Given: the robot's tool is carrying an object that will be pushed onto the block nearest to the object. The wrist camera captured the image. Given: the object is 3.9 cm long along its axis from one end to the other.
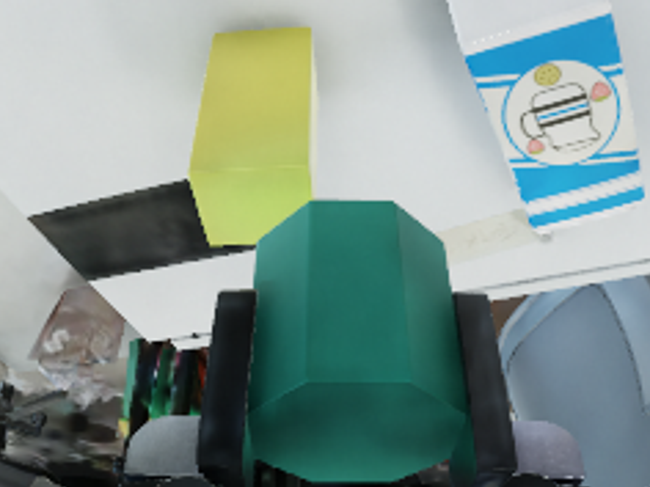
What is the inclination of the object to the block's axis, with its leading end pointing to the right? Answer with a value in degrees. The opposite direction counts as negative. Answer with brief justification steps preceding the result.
Leading end at (350, 266)
30 mm back along its center line: (354, 393)
If it were straight, that would be at (354, 400)
The difference has a component of 1.3 px to the left
At about 5.55 px/mm, that's 1.3 / 5.55 = 0.2 mm
Its back end leans asin(0.2 / 30) = 0° that way
So: 0
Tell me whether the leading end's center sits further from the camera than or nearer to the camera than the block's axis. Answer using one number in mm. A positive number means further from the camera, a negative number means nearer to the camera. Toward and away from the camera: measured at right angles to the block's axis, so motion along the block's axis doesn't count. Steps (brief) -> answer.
Leading end at (350, 266), block at (255, 209)
Gap along the axis ≈ 30.5 mm
Pushed straight on, it lands at (347, 159)
Its miss has a component of 52.4 px nearer to the camera
Scale that way ≈ 2.79 px/mm
Offset = 52.4 / 2.79 = 18.8 mm
So: -18.8
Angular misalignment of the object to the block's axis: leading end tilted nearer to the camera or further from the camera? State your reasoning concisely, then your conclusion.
If it were straight, the object would be seen about 54° from end-on
It's seen about 49° from end-on
Its back end leans 54 - 49 = 5° nearer to the camera, so its leading end points further from the camera
So: further
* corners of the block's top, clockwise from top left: (185, 173), (310, 166), (318, 243), (208, 247)
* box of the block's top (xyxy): [185, 166, 318, 247]
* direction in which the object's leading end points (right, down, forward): [0.01, -0.78, 0.62]
